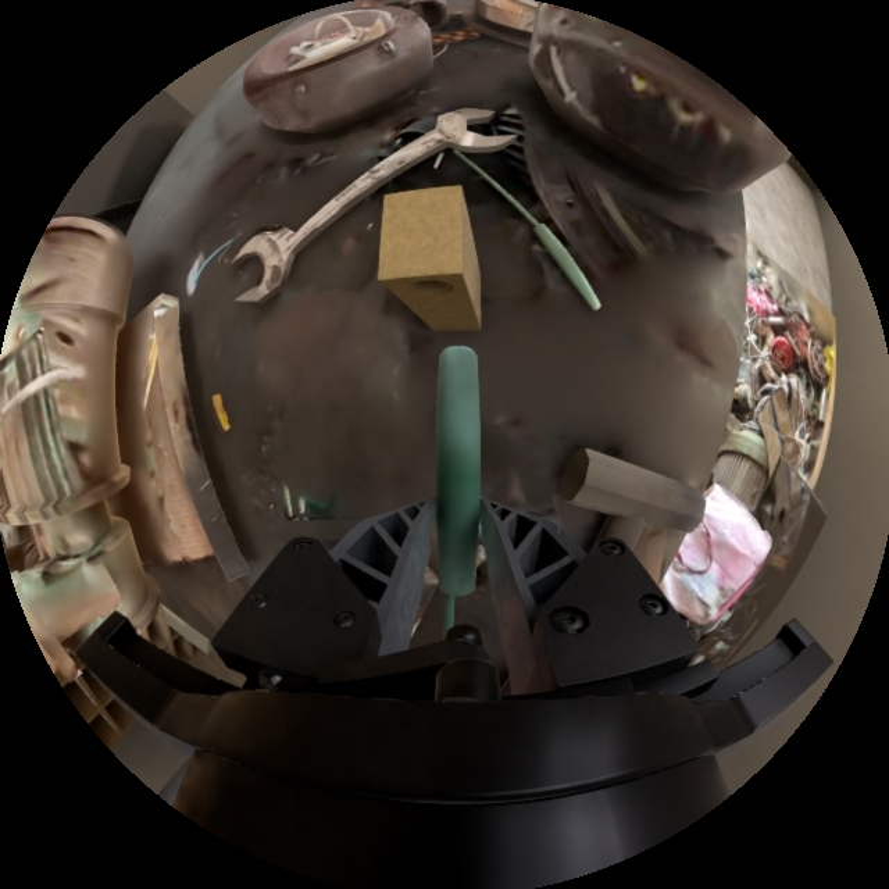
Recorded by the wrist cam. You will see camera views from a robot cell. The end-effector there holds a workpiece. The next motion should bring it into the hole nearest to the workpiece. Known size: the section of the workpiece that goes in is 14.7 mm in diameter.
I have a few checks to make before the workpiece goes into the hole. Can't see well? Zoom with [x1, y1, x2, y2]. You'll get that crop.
[310, 240, 550, 480]
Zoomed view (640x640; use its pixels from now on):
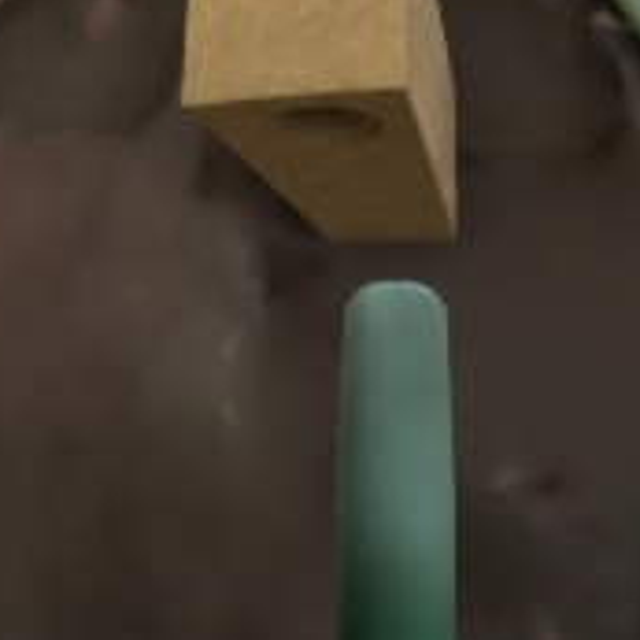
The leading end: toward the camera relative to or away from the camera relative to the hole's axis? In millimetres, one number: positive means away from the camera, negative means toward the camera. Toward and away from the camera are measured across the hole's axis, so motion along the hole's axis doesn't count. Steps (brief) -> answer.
Leading end at (394, 285), hole at (322, 127)
Gap along the axis ≈ 22.0 mm
Pushed straight in, it lands at (395, 137)
Its miss has a component of 9.9 px away from the camera
Scale that way ≈ 2.29 px/mm
Offset = 9.9 / 2.29 = 4.3 mm
So: 4.3
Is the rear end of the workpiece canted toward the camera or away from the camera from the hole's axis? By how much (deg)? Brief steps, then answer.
If it were straight, the workpiece would be seen about 81° from end-on
It's seen about 73° from end-on
Its rear end leans 81 - 73 = 8° toward the camera, so its leading end points away from the camera
So: Toward, 8°
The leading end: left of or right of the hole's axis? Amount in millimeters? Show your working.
Leading end at (394, 285), hole at (322, 127)
Gap along the axis ≈ 22.0 mm
Pushed straight in, it lands at (395, 137)
Its miss has a component of 72.5 px right
Scale that way ≈ 7.18 px/mm
Offset = 72.5 / 7.18 = 10.1 mm
So: Right, 10.1 mm
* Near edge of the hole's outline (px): (320, 106)
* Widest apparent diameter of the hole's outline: 123 px
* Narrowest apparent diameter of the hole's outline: 40 px
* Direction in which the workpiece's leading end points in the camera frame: [0.01, -1.00, -0.02]
